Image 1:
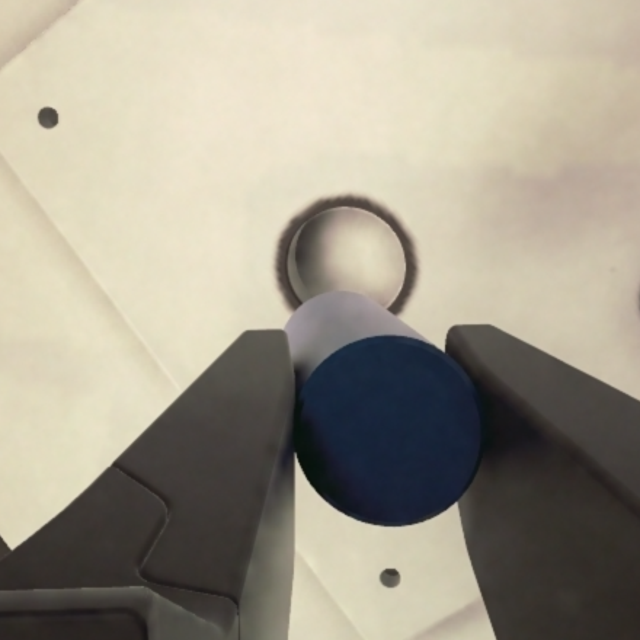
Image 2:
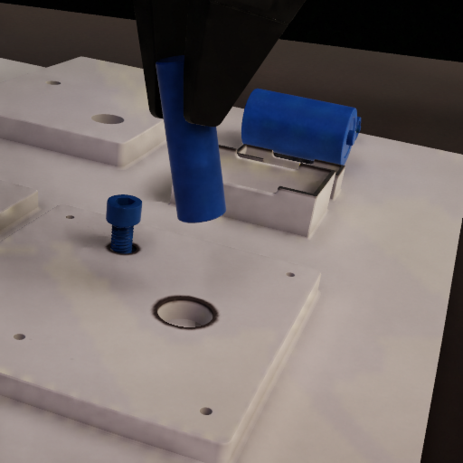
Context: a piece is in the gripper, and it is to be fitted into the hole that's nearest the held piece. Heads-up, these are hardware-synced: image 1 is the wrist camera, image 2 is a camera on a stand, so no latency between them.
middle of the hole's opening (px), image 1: (345, 266)
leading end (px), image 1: (341, 354)
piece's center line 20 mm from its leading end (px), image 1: (357, 378)
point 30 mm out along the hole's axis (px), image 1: (316, 312)
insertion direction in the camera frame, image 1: [0.19, -0.21, 0.96]
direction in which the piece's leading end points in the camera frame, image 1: [-0.02, -0.08, 1.00]
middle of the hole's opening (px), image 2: (185, 311)
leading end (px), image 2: (202, 215)
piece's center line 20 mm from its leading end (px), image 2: (194, 154)
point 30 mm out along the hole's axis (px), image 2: (194, 228)
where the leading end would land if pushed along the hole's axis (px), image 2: (192, 304)
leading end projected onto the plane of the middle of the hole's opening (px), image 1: (367, 298)
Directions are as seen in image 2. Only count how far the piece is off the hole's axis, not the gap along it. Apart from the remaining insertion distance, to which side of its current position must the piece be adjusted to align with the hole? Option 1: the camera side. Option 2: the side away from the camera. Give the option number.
1
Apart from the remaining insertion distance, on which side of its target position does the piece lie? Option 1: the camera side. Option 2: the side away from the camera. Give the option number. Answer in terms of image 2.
2
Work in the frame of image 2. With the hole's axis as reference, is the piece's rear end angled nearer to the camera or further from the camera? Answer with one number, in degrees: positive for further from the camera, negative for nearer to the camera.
+5
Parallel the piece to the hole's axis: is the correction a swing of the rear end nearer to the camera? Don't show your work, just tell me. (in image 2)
yes
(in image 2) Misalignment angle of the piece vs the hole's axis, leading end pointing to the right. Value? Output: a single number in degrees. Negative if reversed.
+13
